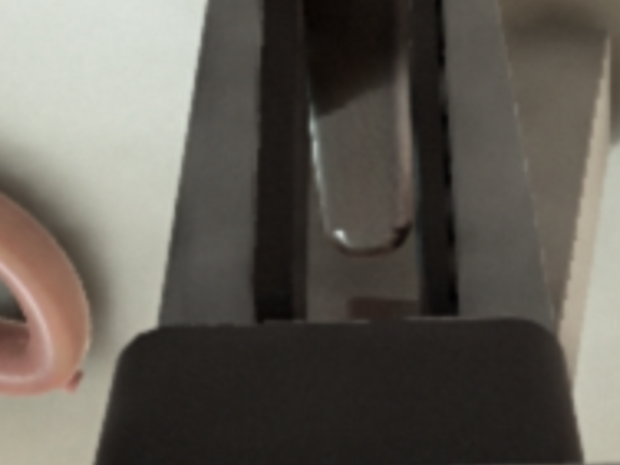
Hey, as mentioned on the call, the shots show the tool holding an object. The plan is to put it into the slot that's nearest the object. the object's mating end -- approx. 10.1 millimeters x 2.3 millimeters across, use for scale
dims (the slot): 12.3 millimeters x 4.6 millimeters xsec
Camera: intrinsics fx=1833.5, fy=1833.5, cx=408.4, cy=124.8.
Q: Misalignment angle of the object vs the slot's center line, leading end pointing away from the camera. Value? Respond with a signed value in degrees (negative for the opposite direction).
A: -1
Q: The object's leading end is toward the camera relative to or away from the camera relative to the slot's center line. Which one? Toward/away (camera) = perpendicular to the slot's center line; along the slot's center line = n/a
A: away
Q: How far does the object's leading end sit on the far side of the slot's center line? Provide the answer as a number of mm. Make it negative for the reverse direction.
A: +6.1
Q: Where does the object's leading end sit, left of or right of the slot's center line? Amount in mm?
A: left, 2.9 mm
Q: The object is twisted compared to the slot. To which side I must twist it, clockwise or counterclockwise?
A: Clockwise
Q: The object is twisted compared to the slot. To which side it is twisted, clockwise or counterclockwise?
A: Counterclockwise
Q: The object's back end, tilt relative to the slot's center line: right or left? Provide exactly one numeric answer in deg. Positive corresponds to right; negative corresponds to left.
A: 0
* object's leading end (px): (369, 260)
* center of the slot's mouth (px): (401, 313)
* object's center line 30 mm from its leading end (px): (350, 7)
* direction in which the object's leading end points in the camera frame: [0.05, 0.85, 0.52]
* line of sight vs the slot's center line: 52°
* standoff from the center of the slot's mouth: 2.5 mm
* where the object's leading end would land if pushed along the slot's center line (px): (371, 279)
